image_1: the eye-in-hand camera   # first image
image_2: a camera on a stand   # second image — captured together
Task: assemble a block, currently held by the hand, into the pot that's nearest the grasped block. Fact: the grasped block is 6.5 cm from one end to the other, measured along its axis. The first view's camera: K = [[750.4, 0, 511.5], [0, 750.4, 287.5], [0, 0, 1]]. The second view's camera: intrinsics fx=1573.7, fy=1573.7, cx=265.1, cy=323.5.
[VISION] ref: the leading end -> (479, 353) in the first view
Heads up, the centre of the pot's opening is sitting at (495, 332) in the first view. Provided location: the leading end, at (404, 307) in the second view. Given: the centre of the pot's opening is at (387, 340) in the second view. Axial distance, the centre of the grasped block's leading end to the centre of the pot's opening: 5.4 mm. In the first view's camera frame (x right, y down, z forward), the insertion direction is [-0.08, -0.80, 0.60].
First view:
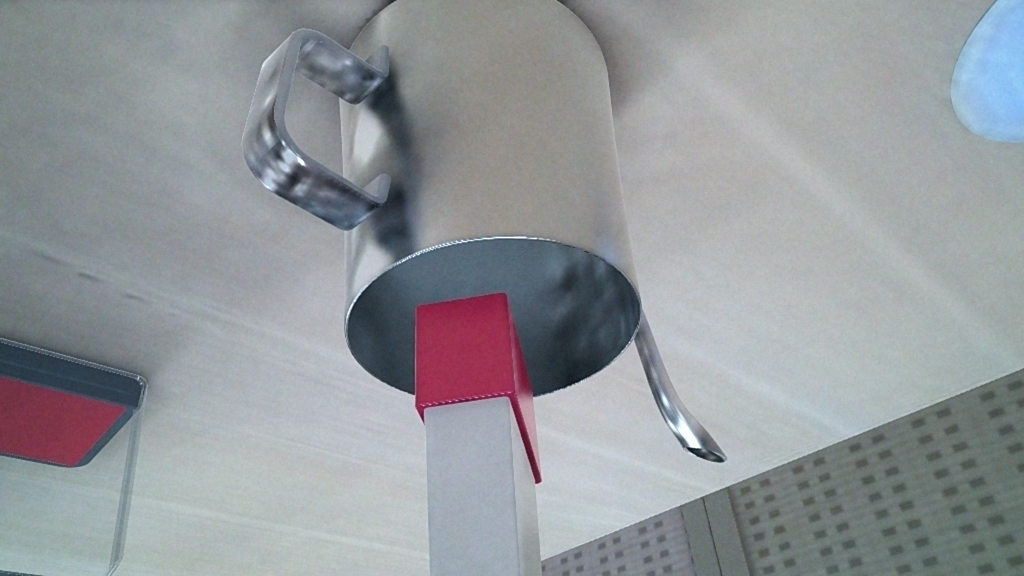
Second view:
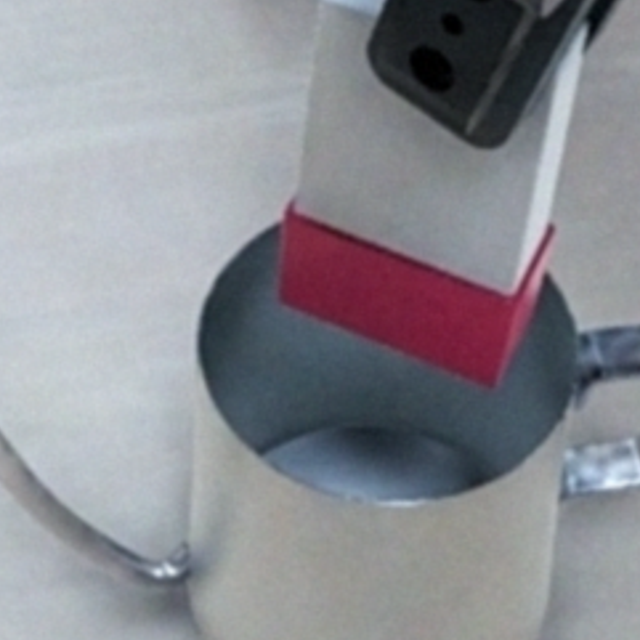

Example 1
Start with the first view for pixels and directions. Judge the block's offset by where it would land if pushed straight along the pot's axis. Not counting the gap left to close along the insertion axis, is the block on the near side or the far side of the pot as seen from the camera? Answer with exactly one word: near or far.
near
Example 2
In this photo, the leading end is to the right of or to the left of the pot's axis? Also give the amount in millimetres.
left, 3.7 mm
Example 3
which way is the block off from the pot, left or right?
left
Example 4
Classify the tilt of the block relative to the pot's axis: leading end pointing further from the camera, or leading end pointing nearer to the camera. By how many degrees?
further, 2°
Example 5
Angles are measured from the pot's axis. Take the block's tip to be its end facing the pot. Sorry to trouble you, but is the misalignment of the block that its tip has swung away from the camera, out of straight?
Yes
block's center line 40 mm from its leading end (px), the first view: (489, 541)
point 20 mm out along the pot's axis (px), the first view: (502, 416)
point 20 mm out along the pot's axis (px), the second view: (394, 262)
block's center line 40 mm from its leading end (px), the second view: (433, 138)
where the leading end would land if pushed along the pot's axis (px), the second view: (402, 327)
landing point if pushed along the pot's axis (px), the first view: (477, 331)
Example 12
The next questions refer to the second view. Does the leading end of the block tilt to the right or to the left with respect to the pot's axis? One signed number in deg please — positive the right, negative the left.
-2
